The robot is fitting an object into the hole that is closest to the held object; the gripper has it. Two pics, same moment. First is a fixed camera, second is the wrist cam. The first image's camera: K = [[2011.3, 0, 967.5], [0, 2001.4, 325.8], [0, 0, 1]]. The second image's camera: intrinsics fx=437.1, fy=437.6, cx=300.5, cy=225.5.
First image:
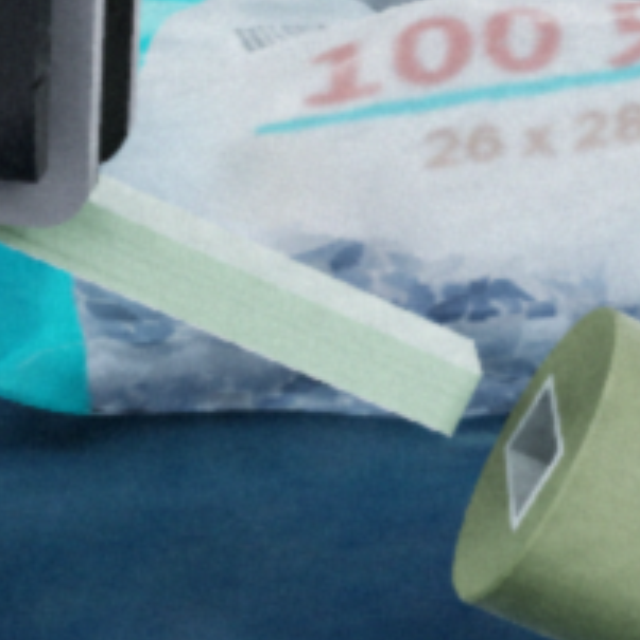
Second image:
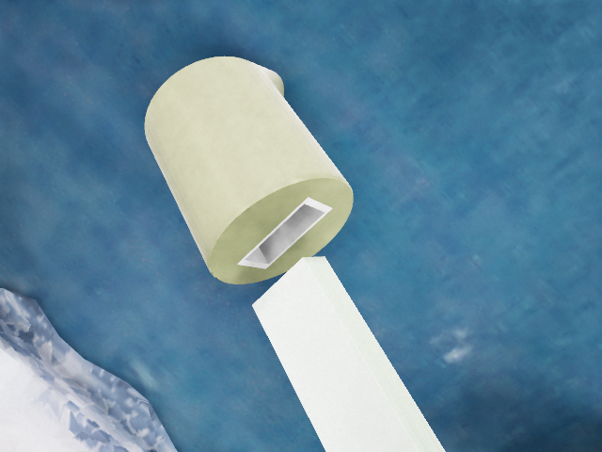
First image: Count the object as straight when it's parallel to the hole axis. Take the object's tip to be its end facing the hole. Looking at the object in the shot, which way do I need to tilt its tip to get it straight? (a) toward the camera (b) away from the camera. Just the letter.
b
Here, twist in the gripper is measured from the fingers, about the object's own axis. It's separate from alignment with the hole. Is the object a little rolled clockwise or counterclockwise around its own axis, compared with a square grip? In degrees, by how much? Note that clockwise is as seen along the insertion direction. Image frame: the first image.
9° counterclockwise
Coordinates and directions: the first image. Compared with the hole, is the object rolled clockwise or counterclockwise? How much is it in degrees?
9° counterclockwise
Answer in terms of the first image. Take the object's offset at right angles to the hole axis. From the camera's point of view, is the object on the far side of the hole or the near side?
The far side
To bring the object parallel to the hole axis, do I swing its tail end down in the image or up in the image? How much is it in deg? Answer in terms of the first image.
2° up
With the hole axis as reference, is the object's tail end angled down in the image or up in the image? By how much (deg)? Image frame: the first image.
2° down
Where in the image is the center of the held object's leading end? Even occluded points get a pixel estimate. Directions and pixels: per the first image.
(462, 386)
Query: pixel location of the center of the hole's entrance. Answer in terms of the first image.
(532, 449)
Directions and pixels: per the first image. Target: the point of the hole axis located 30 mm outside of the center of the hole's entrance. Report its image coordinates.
(300, 339)
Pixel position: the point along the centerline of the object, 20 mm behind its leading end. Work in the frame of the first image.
(303, 317)
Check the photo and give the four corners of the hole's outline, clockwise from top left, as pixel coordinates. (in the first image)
(548, 383), (558, 451), (515, 519), (508, 447)
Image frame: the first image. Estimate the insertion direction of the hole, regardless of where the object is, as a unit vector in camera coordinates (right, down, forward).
[0.80, 0.45, 0.39]
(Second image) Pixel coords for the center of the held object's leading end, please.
(287, 281)
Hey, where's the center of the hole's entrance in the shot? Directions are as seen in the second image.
(285, 236)
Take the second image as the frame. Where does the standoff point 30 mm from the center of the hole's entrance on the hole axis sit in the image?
(351, 344)
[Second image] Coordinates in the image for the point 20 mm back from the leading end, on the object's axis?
(331, 359)
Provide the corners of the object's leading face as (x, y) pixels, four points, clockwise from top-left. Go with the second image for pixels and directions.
(252, 305), (302, 257), (324, 256), (275, 301)
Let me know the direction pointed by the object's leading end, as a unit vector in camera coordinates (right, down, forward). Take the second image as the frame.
[-0.48, -0.78, 0.41]
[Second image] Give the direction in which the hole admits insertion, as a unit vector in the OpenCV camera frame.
[-0.48, -0.74, 0.46]
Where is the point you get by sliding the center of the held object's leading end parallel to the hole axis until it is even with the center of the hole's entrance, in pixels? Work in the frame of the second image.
(268, 247)
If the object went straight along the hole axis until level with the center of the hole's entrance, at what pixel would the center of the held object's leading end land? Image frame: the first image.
(537, 423)
